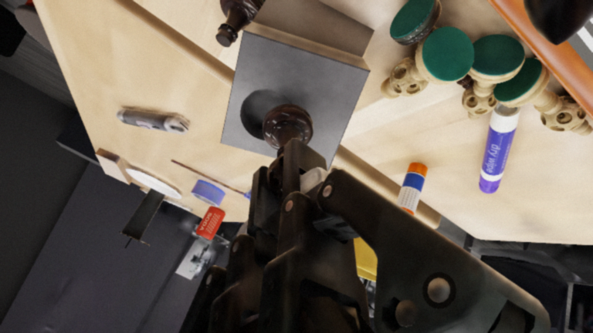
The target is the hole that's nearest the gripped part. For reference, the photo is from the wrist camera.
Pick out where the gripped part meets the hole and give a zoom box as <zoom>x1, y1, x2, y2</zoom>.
<zoom>210, 10, 370, 170</zoom>
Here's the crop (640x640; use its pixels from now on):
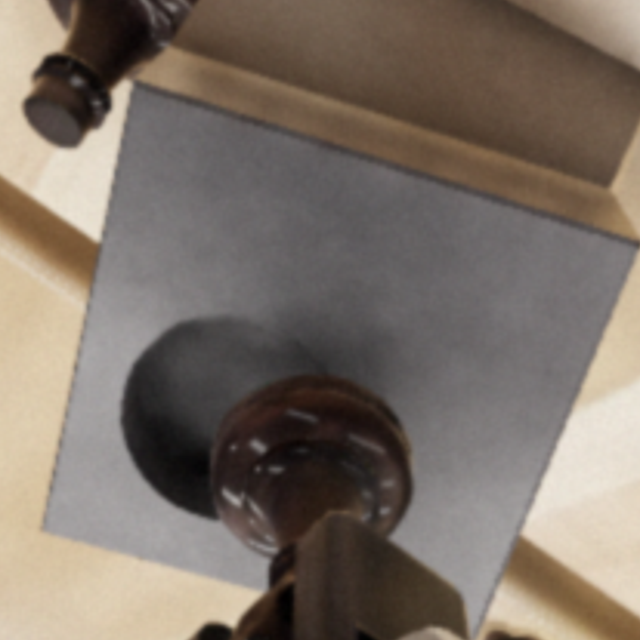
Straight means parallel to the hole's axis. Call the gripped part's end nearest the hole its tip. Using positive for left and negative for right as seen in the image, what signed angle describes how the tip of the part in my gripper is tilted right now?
6°
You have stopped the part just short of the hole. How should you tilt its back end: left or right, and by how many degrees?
Left, 6°
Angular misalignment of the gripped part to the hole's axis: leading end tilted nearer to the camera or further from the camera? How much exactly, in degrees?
nearer, 9°
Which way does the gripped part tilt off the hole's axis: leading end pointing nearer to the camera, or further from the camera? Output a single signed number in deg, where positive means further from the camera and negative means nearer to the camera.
-9
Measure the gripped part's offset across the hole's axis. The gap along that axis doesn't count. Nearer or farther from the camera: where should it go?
farther
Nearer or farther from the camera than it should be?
nearer
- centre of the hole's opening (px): (230, 423)
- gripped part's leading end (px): (311, 457)
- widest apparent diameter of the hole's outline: 225 px
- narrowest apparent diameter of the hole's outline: 203 px
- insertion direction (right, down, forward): [0.03, -0.51, 0.86]
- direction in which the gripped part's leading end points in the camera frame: [-0.04, -0.65, 0.76]
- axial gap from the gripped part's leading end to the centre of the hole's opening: 12.8 mm
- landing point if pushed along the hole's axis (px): (315, 423)
